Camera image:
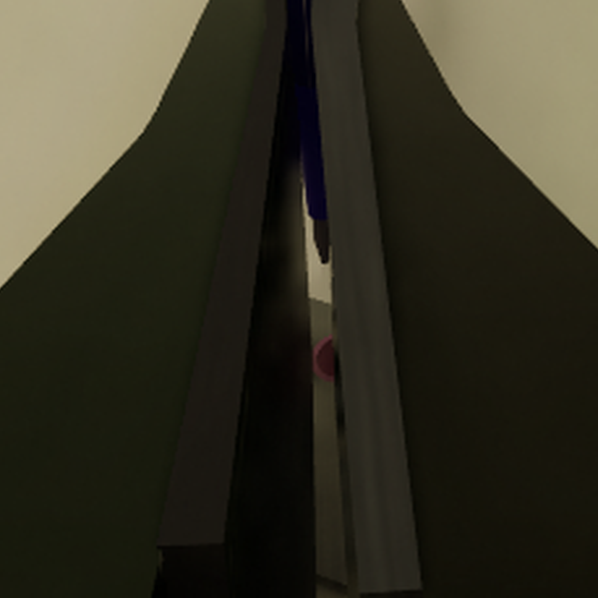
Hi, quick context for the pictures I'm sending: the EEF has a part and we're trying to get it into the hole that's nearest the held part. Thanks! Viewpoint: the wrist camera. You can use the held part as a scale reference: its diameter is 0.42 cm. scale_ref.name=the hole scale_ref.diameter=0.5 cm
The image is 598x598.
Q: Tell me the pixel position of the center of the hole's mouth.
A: (344, 355)

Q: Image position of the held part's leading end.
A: (324, 261)

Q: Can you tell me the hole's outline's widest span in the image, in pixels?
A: 57 px

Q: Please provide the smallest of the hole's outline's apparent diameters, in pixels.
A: 42 px

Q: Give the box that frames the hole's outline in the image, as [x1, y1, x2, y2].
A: [316, 334, 371, 377]

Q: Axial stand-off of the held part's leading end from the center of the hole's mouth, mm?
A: 8 mm

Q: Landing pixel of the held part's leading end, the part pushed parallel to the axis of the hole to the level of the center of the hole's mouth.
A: (342, 332)

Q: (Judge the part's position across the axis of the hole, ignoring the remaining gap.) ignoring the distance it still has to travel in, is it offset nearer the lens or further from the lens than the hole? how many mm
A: further from the lens, 3 mm

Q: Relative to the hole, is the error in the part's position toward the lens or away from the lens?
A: Away from the lens

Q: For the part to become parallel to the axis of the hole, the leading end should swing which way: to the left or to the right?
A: right

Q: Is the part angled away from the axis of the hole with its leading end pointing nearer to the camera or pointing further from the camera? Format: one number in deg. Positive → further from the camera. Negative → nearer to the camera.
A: -1
